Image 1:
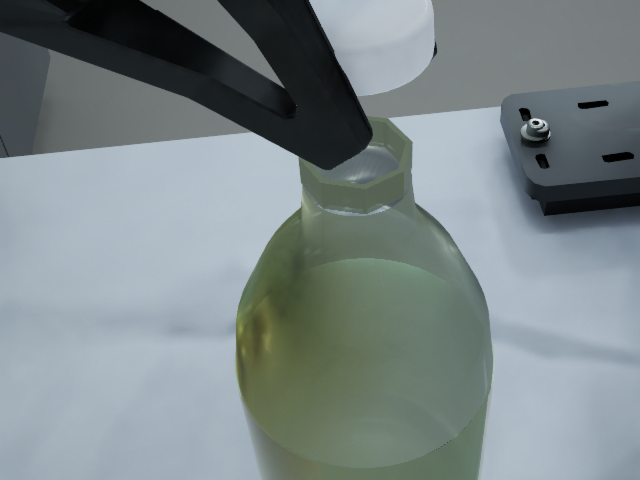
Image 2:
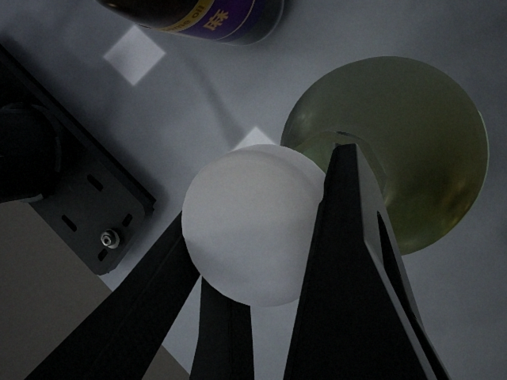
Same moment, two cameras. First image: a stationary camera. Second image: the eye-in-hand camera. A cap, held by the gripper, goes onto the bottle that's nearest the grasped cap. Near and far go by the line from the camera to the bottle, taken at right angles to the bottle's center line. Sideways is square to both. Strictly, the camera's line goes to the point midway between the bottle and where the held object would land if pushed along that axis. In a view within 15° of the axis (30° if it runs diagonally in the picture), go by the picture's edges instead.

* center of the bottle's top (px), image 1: (355, 149)
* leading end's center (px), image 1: (361, 55)
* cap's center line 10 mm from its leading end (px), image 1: (357, 15)
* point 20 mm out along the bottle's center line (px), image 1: (352, 77)
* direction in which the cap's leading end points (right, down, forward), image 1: [0.11, 0.70, 0.70]
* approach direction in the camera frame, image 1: [0.06, 0.68, 0.73]
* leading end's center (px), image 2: (271, 217)
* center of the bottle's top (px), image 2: (326, 186)
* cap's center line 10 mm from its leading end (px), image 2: (253, 230)
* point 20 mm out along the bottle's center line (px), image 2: (301, 201)
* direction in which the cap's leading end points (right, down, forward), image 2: [0.38, -0.21, 0.90]
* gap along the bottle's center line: 20.2 mm
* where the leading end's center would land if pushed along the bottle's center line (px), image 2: (300, 200)
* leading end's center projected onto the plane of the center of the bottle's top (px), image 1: (363, 128)

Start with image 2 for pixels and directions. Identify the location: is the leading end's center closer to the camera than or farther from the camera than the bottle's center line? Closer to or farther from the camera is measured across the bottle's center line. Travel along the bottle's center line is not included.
farther

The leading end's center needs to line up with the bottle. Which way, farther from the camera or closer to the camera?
closer

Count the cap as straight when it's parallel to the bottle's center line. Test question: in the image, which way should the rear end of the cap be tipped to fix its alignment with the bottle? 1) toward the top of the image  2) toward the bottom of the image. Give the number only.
1

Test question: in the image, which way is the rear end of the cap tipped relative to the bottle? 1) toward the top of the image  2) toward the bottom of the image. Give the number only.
2

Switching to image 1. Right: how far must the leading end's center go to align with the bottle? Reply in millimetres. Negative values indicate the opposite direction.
-2.0

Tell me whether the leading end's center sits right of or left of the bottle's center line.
right

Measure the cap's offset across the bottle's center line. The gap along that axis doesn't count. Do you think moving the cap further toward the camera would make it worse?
No

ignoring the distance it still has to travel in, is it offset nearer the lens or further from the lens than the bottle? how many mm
further from the lens, 7.4 mm
